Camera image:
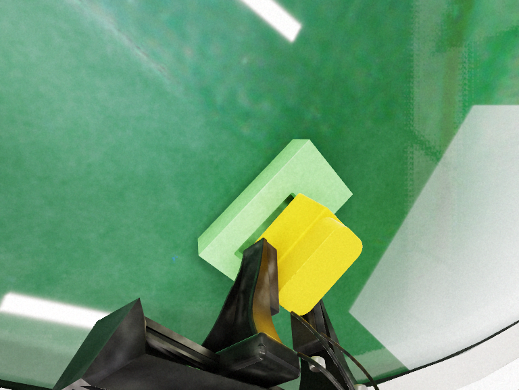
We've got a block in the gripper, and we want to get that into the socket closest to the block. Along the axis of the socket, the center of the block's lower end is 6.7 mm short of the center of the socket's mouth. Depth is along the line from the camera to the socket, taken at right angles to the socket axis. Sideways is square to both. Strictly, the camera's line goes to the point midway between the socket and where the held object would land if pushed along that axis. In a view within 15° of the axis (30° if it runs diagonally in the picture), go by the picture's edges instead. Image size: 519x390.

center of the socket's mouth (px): (277, 235)
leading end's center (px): (285, 233)
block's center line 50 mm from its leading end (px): (317, 268)
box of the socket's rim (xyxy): [233, 191, 318, 277]
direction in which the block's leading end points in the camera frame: [-0.27, -0.25, 0.93]
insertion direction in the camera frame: [-0.28, -0.24, 0.93]
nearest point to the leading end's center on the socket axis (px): (280, 239)
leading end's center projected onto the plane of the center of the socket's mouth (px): (282, 230)
